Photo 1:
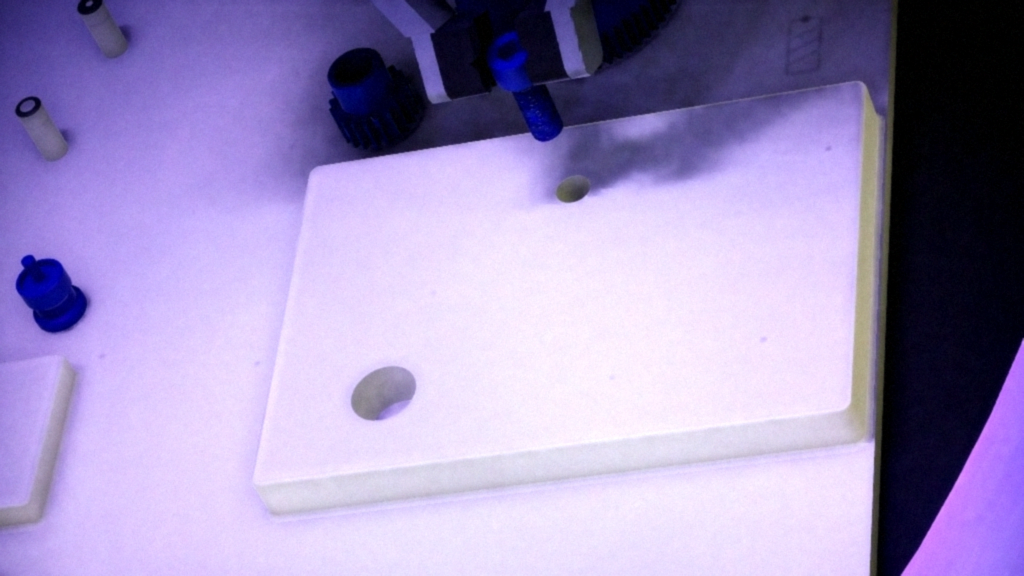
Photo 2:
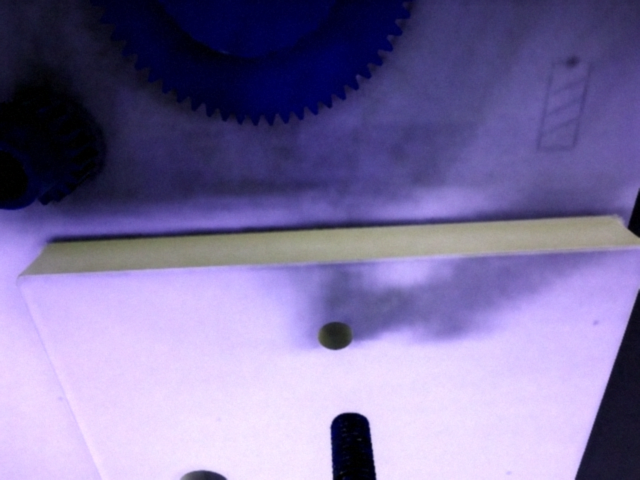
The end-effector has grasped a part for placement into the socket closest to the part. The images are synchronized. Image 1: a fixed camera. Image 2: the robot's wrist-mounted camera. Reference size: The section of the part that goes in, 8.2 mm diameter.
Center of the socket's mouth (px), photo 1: [573, 188]
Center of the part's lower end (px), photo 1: [547, 129]
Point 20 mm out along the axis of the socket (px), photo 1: [548, 135]
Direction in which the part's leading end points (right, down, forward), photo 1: [0.33, 0.63, 0.70]
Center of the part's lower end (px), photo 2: [349, 423]
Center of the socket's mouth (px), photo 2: [335, 336]
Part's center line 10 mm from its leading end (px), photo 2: [352, 466]
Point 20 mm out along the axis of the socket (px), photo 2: [339, 396]
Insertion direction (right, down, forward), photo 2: [-0.02, -0.48, 0.88]
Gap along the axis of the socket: 24.9 mm
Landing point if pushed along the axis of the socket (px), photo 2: [342, 344]
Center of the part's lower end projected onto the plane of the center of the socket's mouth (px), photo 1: [578, 195]
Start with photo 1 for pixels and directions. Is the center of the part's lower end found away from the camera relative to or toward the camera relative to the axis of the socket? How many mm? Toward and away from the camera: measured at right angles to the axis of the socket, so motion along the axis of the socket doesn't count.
3.3 mm toward
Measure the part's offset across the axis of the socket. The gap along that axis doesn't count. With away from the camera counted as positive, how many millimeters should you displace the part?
3.3 mm
